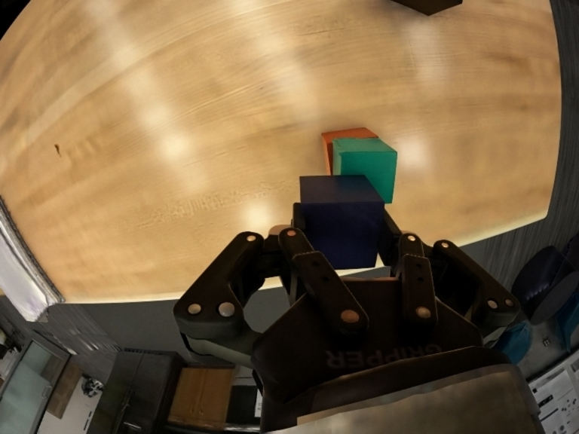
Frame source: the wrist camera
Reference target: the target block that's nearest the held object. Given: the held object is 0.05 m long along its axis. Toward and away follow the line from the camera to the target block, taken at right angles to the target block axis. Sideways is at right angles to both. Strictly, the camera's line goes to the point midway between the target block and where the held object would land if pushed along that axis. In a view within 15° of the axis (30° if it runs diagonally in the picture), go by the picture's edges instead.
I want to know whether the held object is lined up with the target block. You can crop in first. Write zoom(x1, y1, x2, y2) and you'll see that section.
zoom(180, 80, 420, 320)
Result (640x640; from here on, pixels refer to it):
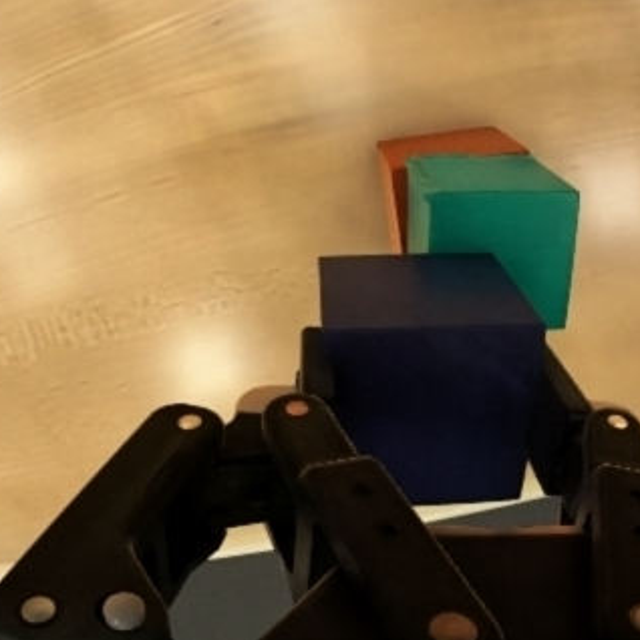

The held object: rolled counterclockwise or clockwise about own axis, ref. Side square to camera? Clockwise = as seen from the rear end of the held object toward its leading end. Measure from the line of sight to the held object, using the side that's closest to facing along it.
clockwise

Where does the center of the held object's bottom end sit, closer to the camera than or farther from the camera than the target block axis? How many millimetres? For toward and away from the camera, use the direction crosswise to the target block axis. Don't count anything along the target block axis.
farther, 6 mm

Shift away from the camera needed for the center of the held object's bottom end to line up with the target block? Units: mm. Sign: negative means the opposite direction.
-6

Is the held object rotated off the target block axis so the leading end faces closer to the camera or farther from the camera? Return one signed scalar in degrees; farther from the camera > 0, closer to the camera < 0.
+1

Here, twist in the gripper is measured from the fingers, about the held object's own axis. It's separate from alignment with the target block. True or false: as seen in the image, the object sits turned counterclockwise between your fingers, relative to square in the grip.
True

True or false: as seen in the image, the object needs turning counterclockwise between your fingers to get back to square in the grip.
False

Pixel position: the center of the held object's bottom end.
[405, 332]

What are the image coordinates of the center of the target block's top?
[500, 264]

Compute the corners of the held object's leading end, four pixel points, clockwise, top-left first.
[318, 255], [492, 251], [480, 401], [323, 407]

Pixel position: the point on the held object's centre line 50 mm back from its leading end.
[431, 425]

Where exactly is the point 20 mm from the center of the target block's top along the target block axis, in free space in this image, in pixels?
[519, 292]

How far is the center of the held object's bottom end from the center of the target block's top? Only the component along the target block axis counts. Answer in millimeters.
2 mm

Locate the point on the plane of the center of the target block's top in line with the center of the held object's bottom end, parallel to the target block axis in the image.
[404, 329]

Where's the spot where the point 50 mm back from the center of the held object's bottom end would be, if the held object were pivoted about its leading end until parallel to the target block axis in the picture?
[431, 430]
